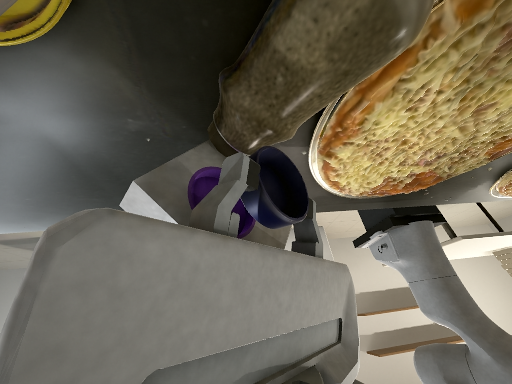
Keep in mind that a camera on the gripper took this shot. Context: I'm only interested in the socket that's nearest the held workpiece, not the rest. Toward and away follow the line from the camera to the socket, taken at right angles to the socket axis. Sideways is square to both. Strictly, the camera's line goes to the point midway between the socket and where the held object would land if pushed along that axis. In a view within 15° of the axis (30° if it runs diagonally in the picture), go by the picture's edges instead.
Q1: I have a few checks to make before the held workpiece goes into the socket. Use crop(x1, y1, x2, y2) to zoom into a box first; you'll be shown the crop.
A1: crop(180, 120, 330, 270)
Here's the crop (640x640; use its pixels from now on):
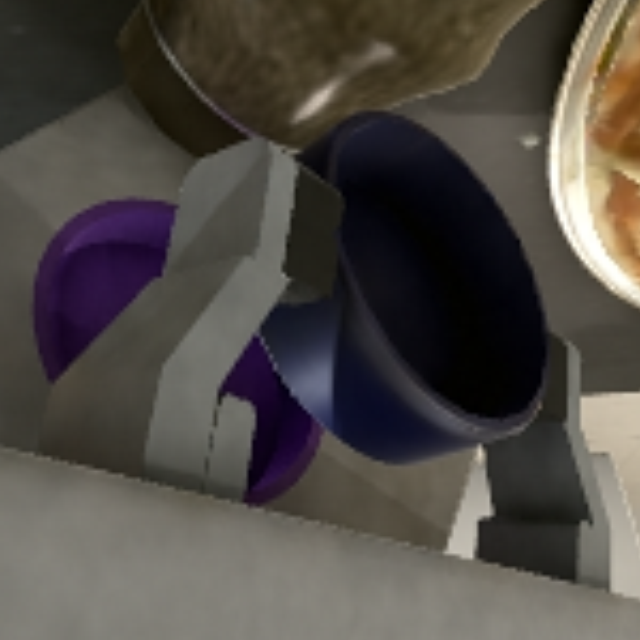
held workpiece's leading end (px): [361, 310]
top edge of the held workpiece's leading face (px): [276, 174]
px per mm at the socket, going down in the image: 5.2
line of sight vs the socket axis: 45°
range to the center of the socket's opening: 16.3 cm
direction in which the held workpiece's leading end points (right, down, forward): [-0.69, 0.38, 0.61]
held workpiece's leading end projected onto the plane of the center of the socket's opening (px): [249, 386]
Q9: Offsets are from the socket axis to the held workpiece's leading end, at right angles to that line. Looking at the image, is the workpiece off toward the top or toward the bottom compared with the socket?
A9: It's off toward the bottom of the image.
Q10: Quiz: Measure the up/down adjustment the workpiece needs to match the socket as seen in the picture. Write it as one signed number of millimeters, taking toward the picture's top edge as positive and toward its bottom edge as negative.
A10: +12.9 mm
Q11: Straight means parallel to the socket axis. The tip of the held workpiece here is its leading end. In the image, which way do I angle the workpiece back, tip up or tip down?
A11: Tip down
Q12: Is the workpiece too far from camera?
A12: Yes
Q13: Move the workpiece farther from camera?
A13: No
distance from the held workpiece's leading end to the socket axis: 13.7 mm
